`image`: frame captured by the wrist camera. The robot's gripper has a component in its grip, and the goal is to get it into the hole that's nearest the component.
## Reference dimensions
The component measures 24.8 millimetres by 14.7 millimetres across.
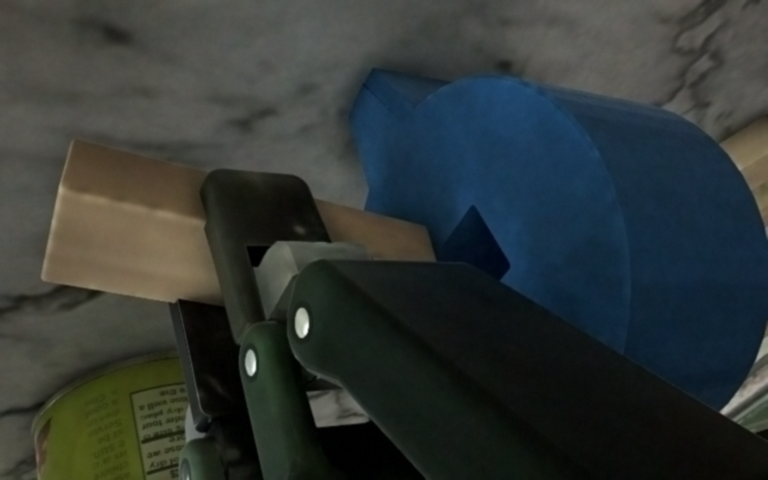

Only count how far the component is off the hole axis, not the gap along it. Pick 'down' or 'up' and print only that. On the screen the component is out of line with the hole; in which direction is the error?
down
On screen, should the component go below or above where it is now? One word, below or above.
above
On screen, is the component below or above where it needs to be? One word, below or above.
below
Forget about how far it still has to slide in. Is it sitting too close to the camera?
No
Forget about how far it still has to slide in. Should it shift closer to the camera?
Yes
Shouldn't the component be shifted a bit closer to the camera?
Yes
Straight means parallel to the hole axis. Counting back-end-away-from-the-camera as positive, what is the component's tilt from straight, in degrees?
8 degrees
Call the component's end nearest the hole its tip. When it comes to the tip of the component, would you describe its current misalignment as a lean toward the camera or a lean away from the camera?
Toward
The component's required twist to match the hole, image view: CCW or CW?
CW
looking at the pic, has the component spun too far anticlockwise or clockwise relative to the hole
anticlockwise
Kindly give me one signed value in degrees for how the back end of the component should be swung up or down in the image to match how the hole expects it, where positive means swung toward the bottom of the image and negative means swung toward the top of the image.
+12°
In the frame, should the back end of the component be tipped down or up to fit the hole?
down
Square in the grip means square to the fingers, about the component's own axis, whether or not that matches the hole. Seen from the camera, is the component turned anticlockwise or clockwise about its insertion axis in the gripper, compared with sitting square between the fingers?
Anticlockwise
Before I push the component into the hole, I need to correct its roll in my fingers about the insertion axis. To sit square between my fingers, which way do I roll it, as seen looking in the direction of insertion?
Clockwise
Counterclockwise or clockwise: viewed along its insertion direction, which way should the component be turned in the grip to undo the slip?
It should be turned clockwise in the grip.
